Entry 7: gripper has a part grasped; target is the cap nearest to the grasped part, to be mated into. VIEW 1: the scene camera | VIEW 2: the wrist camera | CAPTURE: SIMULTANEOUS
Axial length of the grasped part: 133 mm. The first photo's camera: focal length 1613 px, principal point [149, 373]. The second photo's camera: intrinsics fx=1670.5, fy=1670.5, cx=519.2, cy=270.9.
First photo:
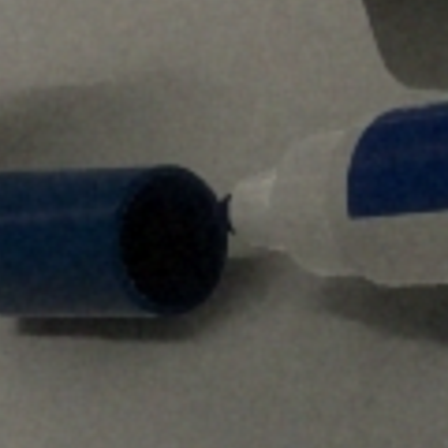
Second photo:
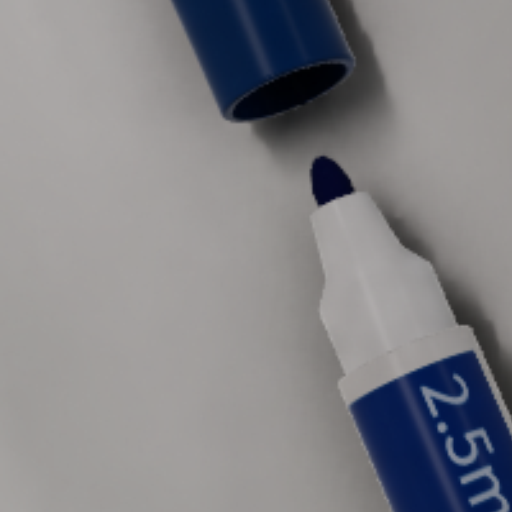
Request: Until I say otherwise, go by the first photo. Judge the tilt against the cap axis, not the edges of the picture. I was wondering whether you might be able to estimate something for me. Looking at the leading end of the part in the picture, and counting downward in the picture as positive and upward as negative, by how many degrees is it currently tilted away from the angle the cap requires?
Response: +2.1°
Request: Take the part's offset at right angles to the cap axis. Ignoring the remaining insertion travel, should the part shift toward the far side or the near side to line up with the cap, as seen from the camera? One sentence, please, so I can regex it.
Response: It should shift toward the far side.
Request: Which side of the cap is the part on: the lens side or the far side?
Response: the lens side
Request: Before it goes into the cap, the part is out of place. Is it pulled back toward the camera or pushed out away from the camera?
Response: Pulled back
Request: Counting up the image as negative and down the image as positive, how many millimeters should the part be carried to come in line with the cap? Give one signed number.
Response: +2.6 mm
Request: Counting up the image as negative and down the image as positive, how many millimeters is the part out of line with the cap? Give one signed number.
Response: -2.6 mm
